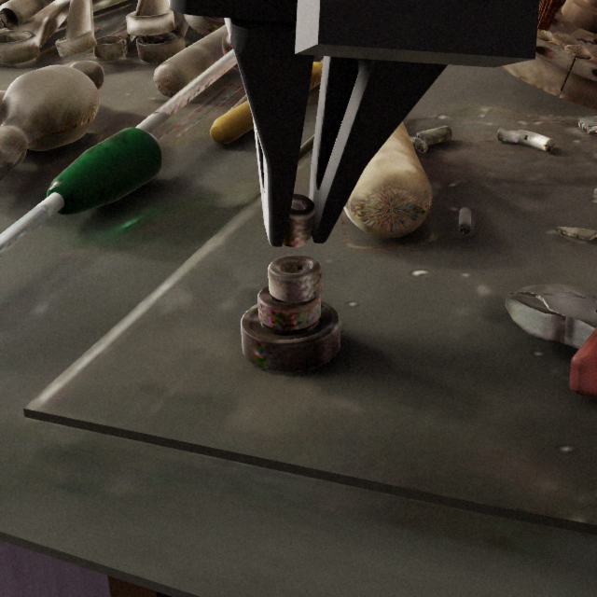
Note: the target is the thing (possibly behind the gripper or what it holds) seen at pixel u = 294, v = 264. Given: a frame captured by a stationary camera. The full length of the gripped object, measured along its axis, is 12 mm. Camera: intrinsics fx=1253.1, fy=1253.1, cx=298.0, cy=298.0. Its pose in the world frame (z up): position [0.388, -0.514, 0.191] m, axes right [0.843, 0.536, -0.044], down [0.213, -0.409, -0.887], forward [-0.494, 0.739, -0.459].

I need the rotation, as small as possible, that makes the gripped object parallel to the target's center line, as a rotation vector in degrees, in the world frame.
[-6, -16, 0]

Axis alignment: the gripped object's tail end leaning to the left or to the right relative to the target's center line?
right

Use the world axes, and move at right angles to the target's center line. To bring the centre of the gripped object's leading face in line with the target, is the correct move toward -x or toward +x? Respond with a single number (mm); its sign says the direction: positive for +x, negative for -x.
1.8

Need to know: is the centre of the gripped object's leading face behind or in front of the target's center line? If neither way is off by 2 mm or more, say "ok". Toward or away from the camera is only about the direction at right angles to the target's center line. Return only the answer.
behind

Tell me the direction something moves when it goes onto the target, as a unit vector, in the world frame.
[0.00, 0.00, -1.00]

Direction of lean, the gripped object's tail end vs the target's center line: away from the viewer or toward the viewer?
toward

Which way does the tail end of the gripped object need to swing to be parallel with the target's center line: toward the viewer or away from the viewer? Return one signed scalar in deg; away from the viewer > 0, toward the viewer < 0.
14

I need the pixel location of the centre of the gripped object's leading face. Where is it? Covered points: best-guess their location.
(291, 237)

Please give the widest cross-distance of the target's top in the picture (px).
53

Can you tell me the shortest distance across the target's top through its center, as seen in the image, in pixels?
23

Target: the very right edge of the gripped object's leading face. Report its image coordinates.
(310, 238)

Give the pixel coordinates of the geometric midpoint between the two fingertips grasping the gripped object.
(294, 236)

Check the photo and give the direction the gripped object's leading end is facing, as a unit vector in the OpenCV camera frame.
[-0.14, 0.75, 0.65]

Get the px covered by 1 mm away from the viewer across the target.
1.5

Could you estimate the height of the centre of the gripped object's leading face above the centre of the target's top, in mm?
7.9

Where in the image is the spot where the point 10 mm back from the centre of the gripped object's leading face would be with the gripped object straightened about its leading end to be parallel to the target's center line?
(290, 206)

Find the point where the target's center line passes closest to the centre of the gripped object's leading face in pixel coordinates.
(293, 240)

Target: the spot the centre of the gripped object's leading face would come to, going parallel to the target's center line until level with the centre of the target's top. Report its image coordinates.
(293, 260)
